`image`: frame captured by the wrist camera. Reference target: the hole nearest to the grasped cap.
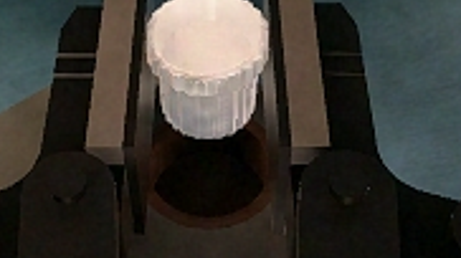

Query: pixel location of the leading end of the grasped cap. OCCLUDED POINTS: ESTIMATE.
[208, 103]

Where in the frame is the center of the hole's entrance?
[208, 165]

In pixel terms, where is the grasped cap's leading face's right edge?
[255, 102]

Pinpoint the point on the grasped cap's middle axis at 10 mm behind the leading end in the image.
[207, 64]

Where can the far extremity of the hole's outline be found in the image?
[207, 117]

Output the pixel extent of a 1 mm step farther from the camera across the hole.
4.7

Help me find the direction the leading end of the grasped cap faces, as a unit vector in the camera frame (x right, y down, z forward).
[0.05, 0.61, 0.79]

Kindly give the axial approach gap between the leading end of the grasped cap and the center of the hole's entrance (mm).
11.3

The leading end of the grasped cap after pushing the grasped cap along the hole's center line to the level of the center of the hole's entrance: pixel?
[208, 143]

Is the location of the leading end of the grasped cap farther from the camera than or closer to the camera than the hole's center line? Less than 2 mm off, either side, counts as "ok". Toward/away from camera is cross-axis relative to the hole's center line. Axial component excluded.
farther

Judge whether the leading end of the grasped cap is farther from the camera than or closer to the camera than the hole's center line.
farther

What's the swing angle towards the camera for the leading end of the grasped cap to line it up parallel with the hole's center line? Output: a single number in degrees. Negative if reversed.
0
